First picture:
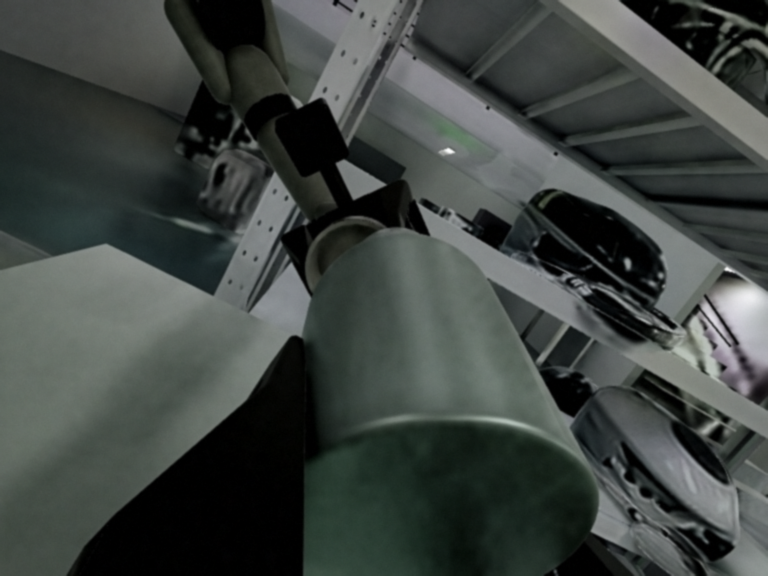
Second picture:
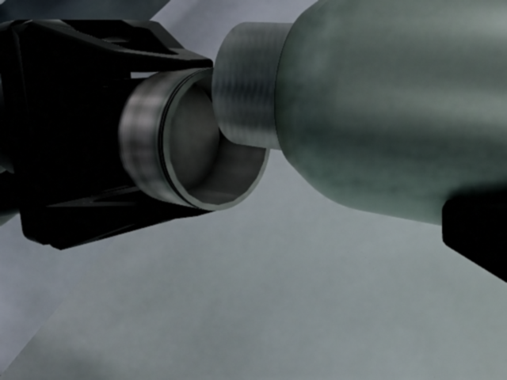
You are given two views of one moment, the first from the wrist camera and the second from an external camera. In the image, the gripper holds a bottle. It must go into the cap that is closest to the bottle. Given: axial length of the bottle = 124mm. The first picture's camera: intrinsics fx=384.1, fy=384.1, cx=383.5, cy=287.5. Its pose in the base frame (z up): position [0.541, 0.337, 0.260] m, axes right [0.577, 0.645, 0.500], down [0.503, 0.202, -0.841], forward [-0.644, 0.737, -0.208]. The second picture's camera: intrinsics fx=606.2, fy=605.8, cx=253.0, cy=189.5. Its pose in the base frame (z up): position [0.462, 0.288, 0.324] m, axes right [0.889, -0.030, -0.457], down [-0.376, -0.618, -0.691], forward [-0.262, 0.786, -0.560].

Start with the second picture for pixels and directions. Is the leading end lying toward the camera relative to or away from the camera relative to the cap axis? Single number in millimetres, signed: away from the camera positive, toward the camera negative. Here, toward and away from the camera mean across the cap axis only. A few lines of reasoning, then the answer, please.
The second picture: leading end at [246, 84], cap at [221, 139]
The first picture: leading end at [395, 267], cap at [355, 270]
Let g be the gap along the axis, d the offset away from the second picture's camera, and s the offset downward in the second picture
s ≈ -19.9 mm
In the second picture it looks 7.2 mm out along the axis: 0.66 g + 0.75 d + 0.05 s = 7.2
In the first picture it looks -5.6 mm out along the axis: 0.21 g + 0.83 d + 0.51 s = -5.6
Solving: g = 8.7 mm, d = 3.3 mm
Answer: +3.3
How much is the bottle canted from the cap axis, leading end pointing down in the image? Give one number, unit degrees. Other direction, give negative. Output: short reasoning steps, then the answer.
Leading end at [246, 84]
50 mm back along its center line: [384, 96]
If it were straight, that would be at [365, 82]
The difference has a component of 11.8 px down in the image
At about 3.39 px/mm, that's 11.8 / 3.39 = 3.5 mm
Its tail end leans asin(3.5 / 50) = 4° that way, so its leading end points up in the image
Answer: -4
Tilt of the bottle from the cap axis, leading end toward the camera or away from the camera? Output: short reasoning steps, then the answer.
Leading end at [246, 84]
50 mm back along its center line: [384, 96]
If it were straight, that would be at [365, 82]
The difference has a component of 24.9 px away from the camera
At about 1.93 px/mm, that's 24.9 / 1.93 = 12.9 mm
Its tail end leans asin(12.9 / 50) = 15° that way, so its leading end points toward the camera
Answer: Toward
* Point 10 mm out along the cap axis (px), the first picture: [354, 274]
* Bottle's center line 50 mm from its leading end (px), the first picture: [402, 328]
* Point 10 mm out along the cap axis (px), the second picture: [240, 141]
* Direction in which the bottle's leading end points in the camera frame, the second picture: [-0.85, -0.16, 0.49]
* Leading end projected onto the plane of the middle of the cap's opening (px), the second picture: [229, 84]
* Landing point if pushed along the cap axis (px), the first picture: [394, 264]
